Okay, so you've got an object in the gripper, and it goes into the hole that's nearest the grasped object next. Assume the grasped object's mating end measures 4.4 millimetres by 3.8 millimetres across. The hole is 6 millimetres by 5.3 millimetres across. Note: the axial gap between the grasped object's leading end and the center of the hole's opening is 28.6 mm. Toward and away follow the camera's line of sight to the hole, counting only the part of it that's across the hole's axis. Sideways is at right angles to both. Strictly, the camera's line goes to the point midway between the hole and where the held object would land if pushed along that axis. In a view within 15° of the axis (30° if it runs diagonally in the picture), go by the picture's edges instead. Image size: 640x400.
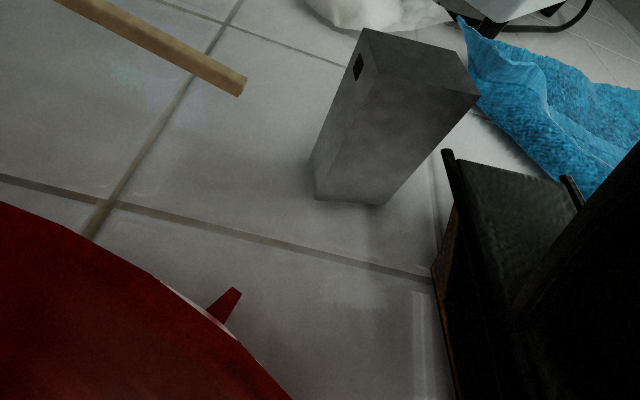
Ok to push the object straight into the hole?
Not yet. Swing the object's tail end 18 degrees toward the bottom of the picture and 8 degrees nearer to the camera, pivoting on its leading end. Turn it 10 degrees clockwise, as seen from its tail end. Move the object 0.97 cm toward the top of the picture and 0.54 cm further from the camera. Then guide it straight in.

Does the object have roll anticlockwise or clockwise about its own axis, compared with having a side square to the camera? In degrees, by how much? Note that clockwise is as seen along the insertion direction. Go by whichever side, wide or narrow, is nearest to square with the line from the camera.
Clockwise, 29 degrees

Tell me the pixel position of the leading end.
[243, 88]

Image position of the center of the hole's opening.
[358, 66]

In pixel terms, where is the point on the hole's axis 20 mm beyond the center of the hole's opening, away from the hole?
[282, 50]

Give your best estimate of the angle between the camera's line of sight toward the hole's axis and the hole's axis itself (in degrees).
69 degrees

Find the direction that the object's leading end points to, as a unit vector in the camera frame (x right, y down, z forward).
[0.87, 0.41, 0.28]

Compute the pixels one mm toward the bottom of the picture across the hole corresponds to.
4.2

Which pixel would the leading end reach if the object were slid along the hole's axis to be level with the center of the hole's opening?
[357, 107]
